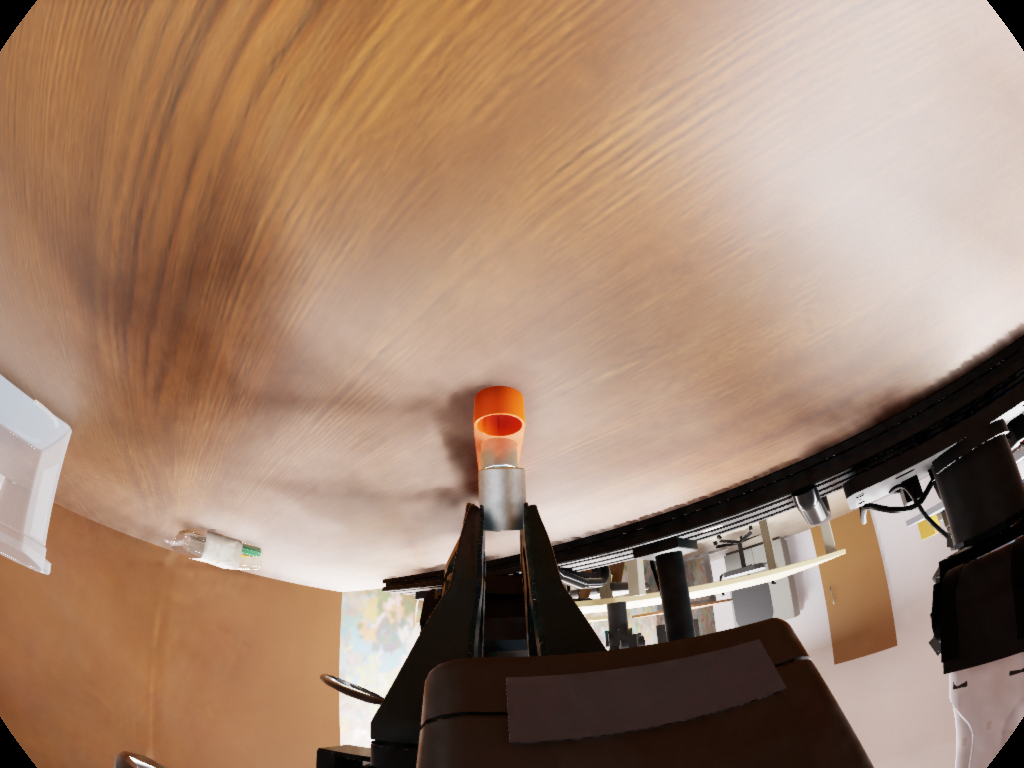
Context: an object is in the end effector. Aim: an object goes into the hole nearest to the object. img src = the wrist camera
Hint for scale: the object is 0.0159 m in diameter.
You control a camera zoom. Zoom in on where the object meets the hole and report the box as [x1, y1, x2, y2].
[460, 400, 630, 570]
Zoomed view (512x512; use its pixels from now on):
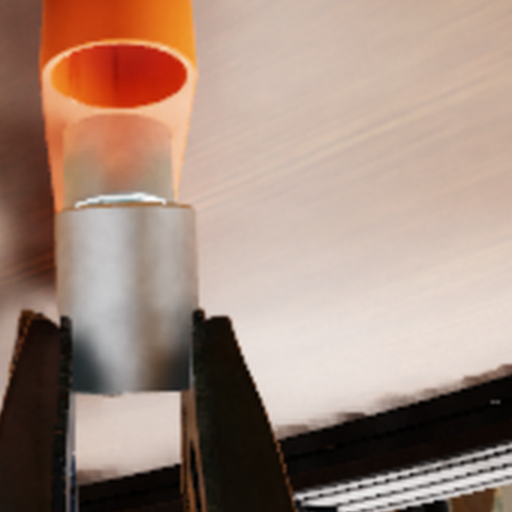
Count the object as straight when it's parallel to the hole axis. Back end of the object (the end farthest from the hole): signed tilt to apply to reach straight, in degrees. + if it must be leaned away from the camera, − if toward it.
-17°
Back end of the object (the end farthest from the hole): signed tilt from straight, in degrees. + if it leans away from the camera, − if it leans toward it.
17°
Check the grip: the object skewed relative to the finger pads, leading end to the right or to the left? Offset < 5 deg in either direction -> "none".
none
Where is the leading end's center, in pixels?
[125, 208]
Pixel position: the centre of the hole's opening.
[118, 77]
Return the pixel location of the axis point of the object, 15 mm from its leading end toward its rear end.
[129, 341]
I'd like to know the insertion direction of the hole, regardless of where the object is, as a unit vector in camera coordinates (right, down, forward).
[-0.03, -0.83, 0.56]
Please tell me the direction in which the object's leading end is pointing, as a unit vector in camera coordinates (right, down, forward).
[-0.04, -0.95, 0.30]
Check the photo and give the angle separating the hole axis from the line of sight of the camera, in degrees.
61
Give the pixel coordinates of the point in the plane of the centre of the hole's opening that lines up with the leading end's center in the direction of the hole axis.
[122, 78]
